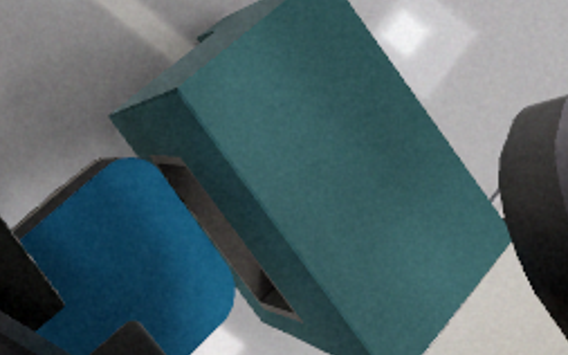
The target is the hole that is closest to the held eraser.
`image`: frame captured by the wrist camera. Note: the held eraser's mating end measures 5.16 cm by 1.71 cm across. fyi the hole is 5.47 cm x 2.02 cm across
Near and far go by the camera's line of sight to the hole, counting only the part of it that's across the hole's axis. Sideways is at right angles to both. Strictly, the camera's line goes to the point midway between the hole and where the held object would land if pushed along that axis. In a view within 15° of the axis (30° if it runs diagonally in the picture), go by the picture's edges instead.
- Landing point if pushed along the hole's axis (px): (206, 194)
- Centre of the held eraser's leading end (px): (183, 215)
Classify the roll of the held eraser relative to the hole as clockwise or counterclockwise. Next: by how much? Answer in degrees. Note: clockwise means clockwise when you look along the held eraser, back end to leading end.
0°
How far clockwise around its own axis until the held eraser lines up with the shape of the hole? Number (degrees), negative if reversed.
0
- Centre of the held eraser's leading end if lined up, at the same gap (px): (201, 257)
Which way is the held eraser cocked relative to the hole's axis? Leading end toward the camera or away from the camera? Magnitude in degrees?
Away, 1°
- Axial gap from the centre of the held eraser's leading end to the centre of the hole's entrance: 9.0 mm
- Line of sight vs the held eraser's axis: 73°
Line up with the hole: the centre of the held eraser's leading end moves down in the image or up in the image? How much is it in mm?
Down, 11.5 mm
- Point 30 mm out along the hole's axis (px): (147, 309)
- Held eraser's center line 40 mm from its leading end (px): (64, 320)
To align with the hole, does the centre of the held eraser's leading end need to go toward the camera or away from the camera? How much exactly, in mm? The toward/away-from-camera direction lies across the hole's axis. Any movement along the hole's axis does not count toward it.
Can't tell exactly from this view: probably between 13.0 mm away and 23.0 mm away. A closer look or another angle would help.
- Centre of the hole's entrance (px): (223, 236)
